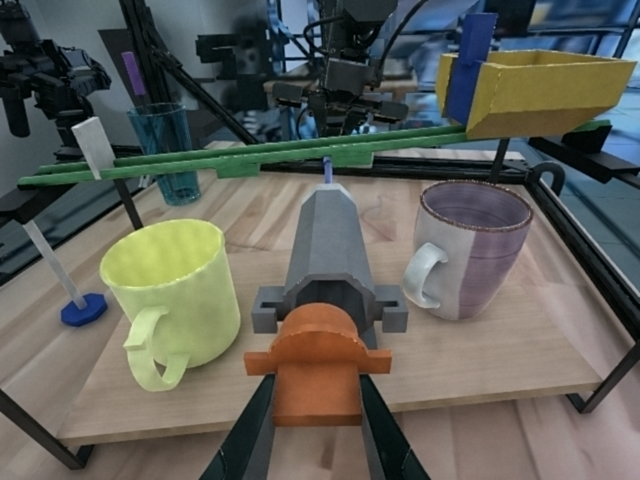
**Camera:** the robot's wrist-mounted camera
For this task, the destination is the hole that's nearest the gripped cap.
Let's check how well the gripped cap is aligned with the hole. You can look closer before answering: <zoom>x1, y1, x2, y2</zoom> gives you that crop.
<zoom>190, 220, 430, 460</zoom>
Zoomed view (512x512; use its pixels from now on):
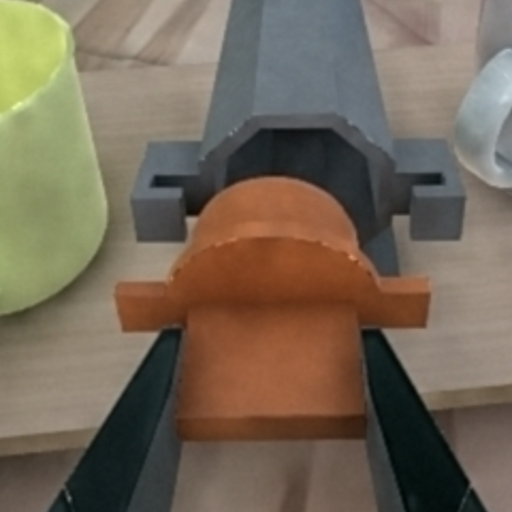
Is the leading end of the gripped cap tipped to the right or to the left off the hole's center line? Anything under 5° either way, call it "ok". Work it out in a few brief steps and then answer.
Leading end at [273, 233]
30 mm back along its center line: [272, 348]
If it were straight, that would be at [269, 340]
The difference has a component of 2.6 px to the right
At about 5.06 px/mm, that's 2.6 / 5.06 = 0.5 mm
Its tail end leans asin(0.5 / 30) = 1° that way, so its leading end points to the left
Answer: ok
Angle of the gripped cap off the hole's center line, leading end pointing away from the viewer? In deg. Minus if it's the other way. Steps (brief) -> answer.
Leading end at [273, 233]
30 mm back along its center line: [272, 348]
If it were straight, that would be at [269, 340]
The difference has a component of 7.7 px away from the viewer
At about 3.49 px/mm, that's 7.7 / 3.49 = 2.2 mm
Its tail end leans asin(2.2 / 30) = 4° that way, so its leading end points toward the viewer
Answer: -4
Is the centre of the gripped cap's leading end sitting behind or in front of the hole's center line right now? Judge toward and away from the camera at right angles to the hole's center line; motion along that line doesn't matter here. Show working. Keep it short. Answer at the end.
Leading end at [273, 233], hole at [297, 195]
Gap along the axis ≈ 10.1 mm
Pushed straight in, it lands at [274, 204]
Its miss has a component of 9.6 px away from the viewer
Scale that way ≈ 3.16 px/mm
Offset = 9.6 / 3.16 = 3.0 mm
Answer: Behind
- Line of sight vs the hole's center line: 40°
